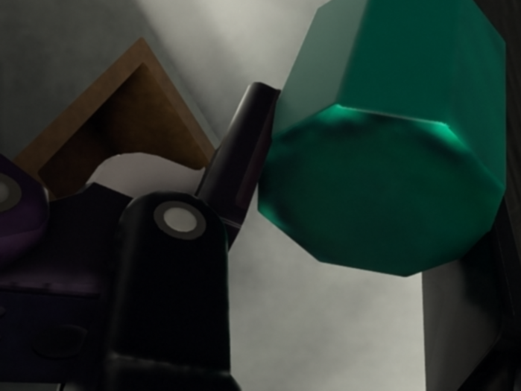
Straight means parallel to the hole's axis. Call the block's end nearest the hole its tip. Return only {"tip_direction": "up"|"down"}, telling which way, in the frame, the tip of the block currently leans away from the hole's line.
{"tip_direction": "down"}
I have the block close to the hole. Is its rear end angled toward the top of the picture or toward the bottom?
Top
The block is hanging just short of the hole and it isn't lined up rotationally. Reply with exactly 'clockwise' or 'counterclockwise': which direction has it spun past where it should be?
counterclockwise
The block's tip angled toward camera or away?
away
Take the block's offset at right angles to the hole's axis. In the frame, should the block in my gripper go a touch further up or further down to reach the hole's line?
up
